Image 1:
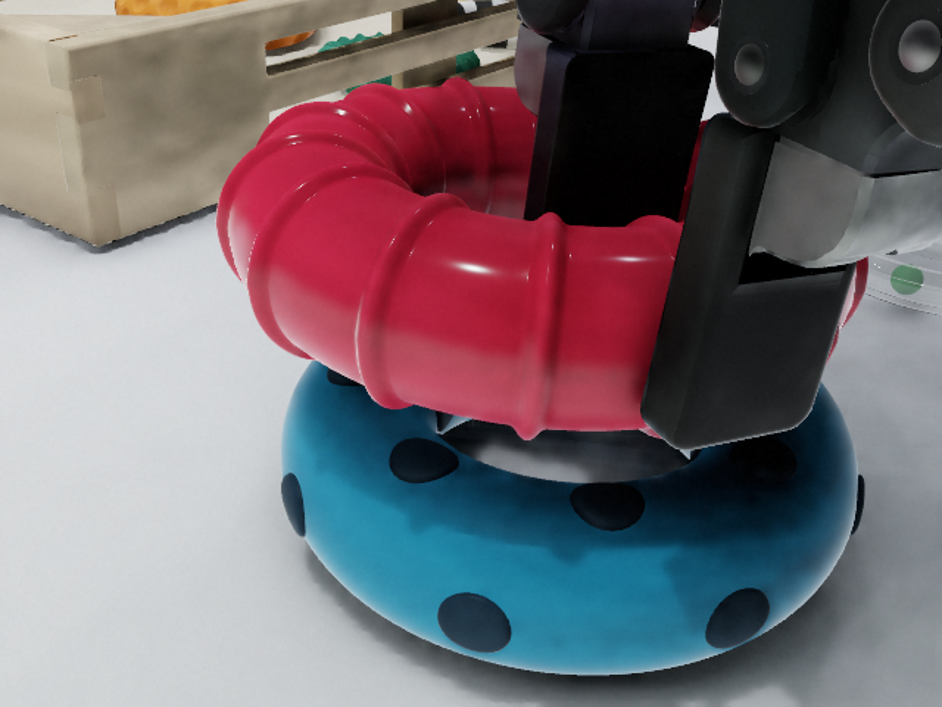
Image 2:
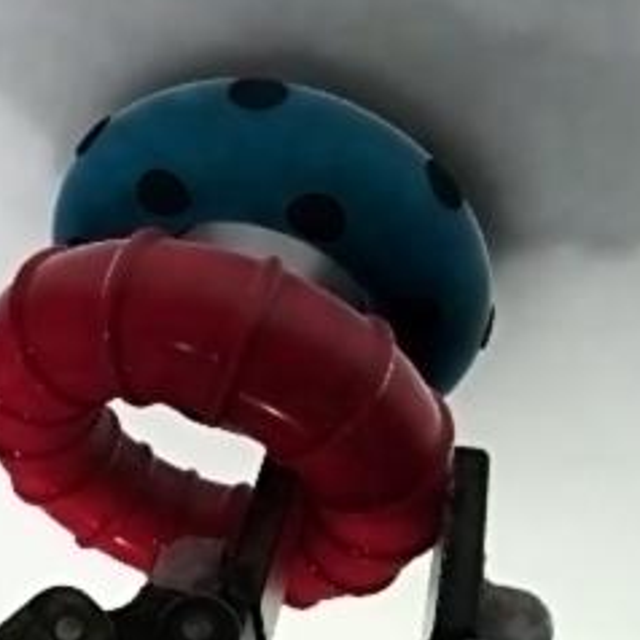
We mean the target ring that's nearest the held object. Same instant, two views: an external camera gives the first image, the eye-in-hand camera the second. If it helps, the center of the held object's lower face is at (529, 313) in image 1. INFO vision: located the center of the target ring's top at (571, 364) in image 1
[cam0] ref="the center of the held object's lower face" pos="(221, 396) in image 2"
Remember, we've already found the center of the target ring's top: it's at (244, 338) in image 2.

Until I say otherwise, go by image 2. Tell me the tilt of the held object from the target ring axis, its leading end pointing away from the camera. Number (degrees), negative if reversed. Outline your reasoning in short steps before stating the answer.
Leading end at (221, 396)
20 mm back along its center line: (190, 475)
If it were straight, that would be at (192, 479)
The difference has a component of 2.8 px nearer to the camera
At about 2.35 px/mm, that's 2.8 / 2.35 = 1.2 mm
Its back end leans asin(1.2 / 20) = 3° that way, so its leading end points further from the camera
Final answer: 3

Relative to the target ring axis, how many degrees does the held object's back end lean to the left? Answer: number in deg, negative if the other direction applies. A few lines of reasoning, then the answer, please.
Leading end at (221, 396)
20 mm back along its center line: (190, 475)
If it were straight, that would be at (192, 479)
The difference has a component of 3.0 px to the left
At about 5.42 px/mm, that's 3.0 / 5.42 = 0.6 mm
Its back end leans asin(0.6 / 20) = 2° that way, so its leading end points to the right
Final answer: 2

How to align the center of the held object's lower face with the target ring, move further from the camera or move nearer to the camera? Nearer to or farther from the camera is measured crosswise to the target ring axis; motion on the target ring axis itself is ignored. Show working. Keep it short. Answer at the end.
Image 2: leading end at (221, 396), target ring at (244, 338)
Image 1: leading end at (529, 313), target ring at (571, 364)
Let g be the gap along the axis, d the offset away from image 2's camera, and s the offset to the right in image 2
s ≈ -0.3 mm
In image 2 it looks 12.6 mm out along the axis: 0.79 g + 0.62 d = 12.6
In image 1 it looks -7.4 mm across the axis (right is positive): -0.95 d + 0.3 s = -7.4
Solving: g = 9.9 mm, d = 7.7 mm
Final answer: nearer
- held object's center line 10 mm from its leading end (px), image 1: (536, 256)
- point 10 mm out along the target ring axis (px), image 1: (576, 311)
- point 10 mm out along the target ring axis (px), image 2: (230, 376)
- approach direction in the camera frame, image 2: [0.19, -0.64, 0.74]
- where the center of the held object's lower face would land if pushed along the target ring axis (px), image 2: (235, 358)
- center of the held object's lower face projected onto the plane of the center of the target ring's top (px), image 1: (525, 366)

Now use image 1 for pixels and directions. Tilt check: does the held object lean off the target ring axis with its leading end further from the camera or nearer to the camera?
nearer

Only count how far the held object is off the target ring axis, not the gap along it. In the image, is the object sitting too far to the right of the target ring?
No

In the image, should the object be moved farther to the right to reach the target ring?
Yes

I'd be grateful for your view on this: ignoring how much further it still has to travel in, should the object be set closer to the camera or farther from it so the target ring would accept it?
farther

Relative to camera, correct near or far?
Far
